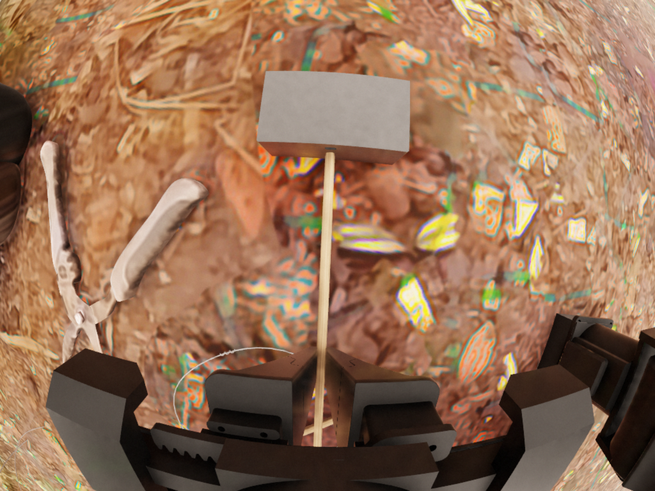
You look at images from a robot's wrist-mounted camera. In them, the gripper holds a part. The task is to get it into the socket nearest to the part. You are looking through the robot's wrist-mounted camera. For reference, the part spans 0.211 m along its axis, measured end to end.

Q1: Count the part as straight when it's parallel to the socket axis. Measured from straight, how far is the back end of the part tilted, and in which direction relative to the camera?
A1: 5°, toward the camera
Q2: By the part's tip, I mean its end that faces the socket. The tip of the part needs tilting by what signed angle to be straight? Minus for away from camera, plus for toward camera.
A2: +5°
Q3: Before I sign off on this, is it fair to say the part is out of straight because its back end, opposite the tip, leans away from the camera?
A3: No
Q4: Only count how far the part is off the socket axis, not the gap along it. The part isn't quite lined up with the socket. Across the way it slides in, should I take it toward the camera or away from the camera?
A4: toward
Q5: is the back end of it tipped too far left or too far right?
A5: right
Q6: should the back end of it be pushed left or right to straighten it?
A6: left
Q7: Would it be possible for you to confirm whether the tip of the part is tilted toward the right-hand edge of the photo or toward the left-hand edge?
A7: It is tilted toward the left-hand edge.
